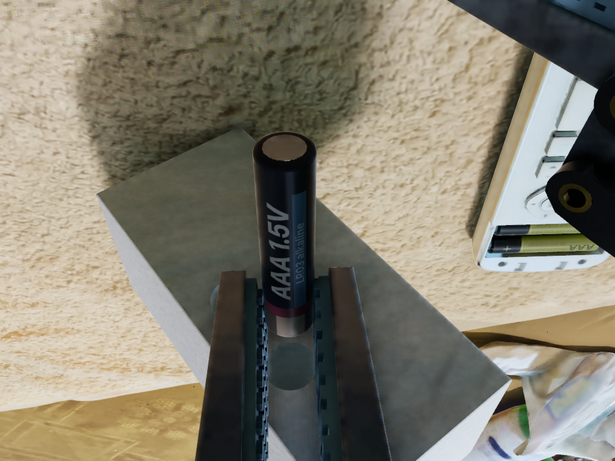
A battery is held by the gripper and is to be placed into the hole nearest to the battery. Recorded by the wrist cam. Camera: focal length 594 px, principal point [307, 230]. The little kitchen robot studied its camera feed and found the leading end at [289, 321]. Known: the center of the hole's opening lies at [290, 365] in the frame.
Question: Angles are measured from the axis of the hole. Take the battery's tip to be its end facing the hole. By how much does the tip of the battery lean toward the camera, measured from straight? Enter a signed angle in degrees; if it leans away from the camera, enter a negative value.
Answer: 6°
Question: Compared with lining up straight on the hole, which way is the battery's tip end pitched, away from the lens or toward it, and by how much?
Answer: Toward the lens, 6°
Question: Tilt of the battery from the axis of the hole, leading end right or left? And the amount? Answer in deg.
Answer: 0 deg
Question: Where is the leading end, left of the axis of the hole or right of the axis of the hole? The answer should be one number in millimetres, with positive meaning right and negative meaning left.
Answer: 0
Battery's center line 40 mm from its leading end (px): [285, 169]
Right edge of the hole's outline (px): [316, 364]
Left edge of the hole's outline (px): [263, 367]
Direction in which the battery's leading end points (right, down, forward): [0.00, 0.73, 0.68]
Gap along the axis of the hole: 19 mm
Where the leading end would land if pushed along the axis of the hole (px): [291, 365]
